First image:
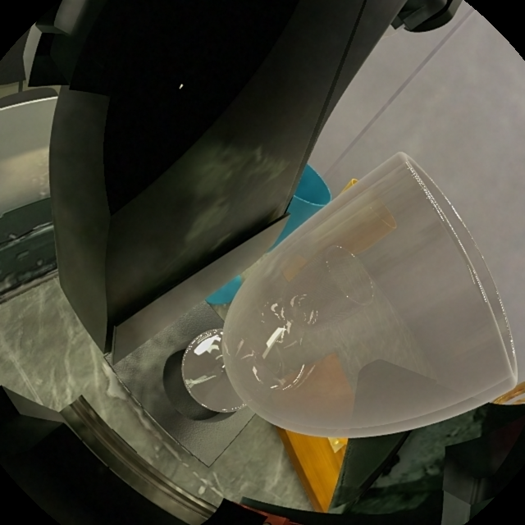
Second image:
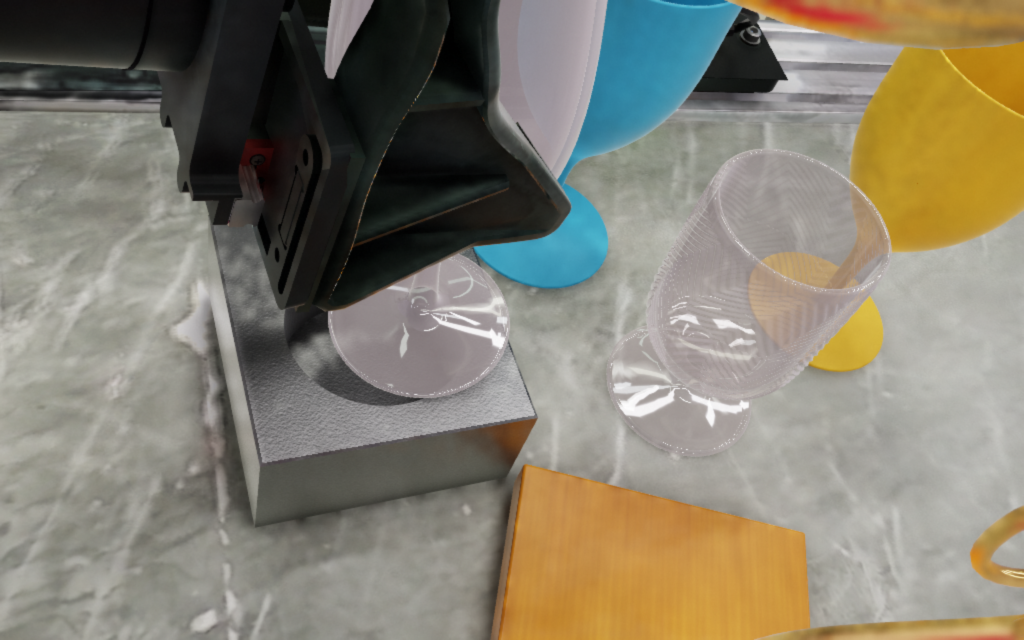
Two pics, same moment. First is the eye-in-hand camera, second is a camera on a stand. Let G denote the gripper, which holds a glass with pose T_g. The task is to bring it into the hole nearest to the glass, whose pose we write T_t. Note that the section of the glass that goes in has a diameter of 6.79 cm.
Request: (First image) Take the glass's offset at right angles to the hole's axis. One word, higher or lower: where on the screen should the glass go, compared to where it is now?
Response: lower
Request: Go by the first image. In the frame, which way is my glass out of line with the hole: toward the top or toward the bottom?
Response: top
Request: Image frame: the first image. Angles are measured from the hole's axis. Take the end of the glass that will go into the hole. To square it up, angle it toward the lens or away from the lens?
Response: Toward the lens
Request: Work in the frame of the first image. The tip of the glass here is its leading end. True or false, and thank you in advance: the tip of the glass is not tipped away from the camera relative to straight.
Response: False
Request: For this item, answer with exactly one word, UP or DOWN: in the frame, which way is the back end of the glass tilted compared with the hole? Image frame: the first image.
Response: DOWN
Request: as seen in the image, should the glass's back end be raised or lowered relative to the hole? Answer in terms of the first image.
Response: it should be raised.
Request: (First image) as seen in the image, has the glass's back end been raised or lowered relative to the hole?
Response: it's been lowered.
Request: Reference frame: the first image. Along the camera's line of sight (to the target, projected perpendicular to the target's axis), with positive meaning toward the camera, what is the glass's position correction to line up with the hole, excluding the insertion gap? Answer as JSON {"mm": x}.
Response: {"mm": 14.7}
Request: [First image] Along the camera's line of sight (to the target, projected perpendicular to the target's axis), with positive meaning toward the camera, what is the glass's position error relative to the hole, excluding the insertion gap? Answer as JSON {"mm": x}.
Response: {"mm": -14.7}
